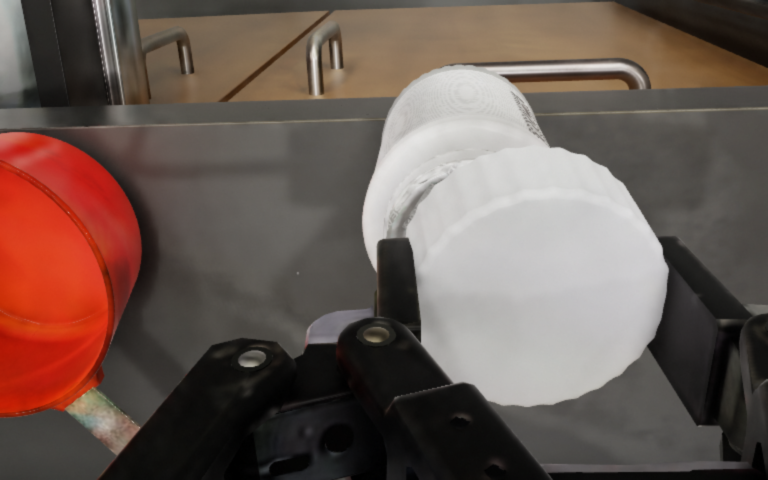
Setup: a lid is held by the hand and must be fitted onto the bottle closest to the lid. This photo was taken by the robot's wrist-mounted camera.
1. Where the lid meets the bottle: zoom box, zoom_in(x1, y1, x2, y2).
zoom_in(280, 30, 730, 480)
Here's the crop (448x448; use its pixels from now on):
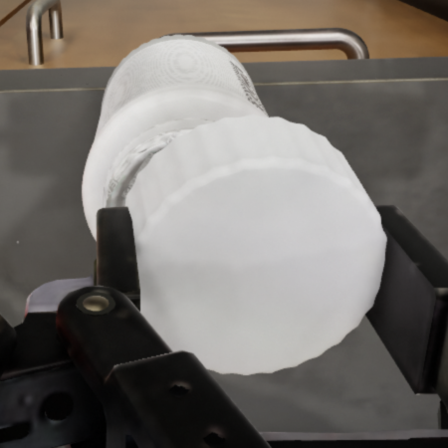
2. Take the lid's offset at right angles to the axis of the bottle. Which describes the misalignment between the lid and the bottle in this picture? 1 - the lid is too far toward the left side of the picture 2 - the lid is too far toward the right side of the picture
2
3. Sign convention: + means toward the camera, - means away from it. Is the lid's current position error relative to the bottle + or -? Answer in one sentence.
The error is +.
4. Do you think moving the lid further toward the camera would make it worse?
Yes
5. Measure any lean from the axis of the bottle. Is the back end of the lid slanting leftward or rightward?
It slants rightward.
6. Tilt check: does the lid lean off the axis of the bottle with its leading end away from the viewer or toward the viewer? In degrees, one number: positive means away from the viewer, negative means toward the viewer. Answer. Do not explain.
-9
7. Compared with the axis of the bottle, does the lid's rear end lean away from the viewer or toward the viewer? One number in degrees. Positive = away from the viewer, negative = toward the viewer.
9
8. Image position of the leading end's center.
(240, 226)
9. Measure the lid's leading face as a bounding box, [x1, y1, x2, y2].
[119, 114, 360, 323]
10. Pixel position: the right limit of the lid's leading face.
(361, 200)
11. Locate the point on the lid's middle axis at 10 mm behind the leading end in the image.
(249, 251)
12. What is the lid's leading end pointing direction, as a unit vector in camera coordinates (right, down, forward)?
[-0.04, -0.49, 0.87]
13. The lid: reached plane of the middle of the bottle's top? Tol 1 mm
no
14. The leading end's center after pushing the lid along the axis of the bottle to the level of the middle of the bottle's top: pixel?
(234, 205)
